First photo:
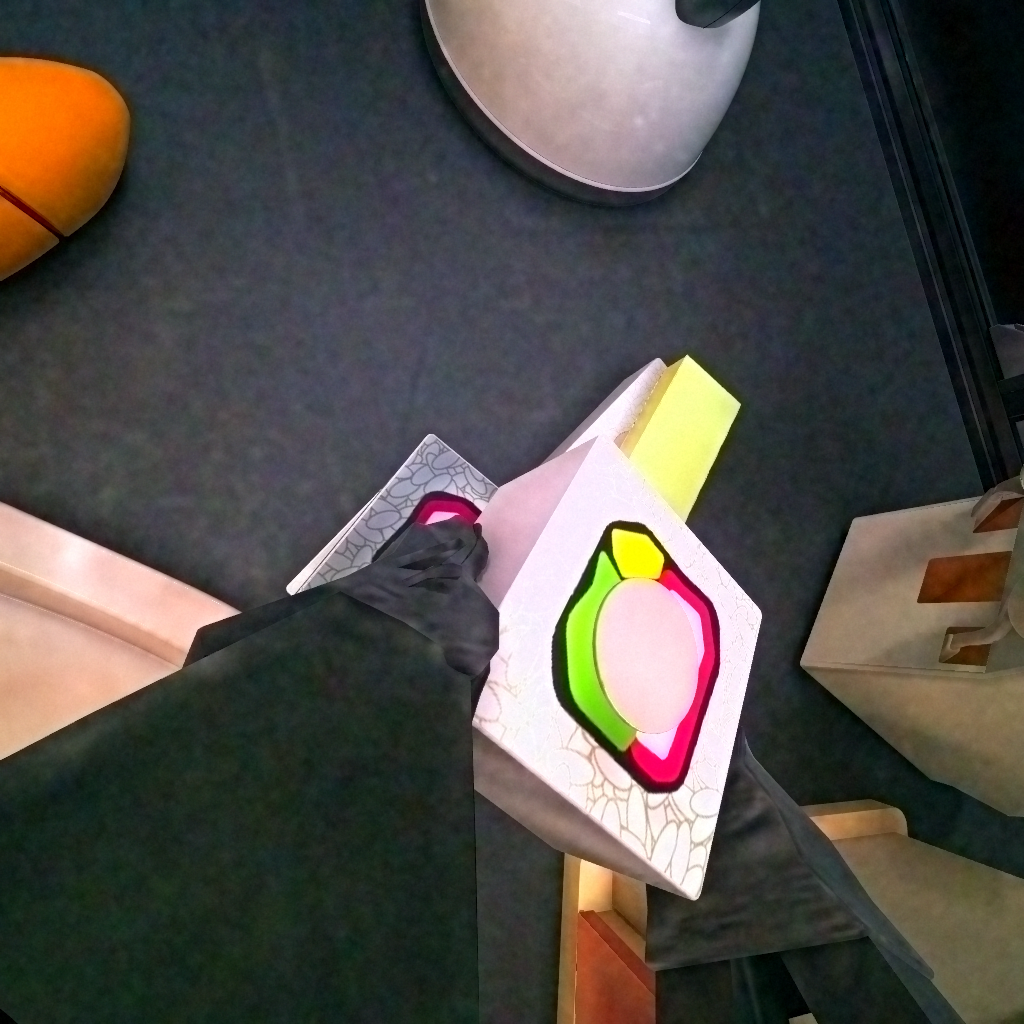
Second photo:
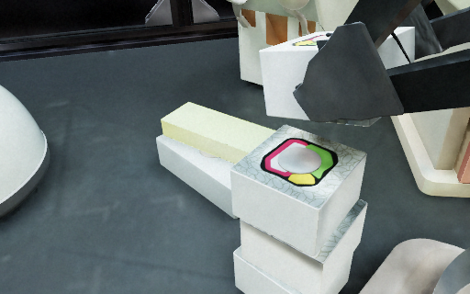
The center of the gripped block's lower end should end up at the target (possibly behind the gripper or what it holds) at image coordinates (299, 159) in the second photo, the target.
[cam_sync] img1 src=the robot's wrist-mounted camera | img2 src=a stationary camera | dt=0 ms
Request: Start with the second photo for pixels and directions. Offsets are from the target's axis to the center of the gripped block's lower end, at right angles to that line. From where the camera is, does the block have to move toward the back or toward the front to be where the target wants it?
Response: front
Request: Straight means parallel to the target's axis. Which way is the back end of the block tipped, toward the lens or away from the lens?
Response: Away from the lens
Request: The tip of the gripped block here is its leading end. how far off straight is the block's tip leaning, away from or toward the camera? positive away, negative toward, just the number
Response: -12.2°
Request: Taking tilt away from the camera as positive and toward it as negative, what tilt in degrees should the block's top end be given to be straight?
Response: -12.2°
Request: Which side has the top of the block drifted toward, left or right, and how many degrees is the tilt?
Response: Left, 9.0°
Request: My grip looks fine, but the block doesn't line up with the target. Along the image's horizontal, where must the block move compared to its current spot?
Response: To the left of it.
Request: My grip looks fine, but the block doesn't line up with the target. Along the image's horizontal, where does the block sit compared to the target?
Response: To the right of it.
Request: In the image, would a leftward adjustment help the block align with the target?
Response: Yes
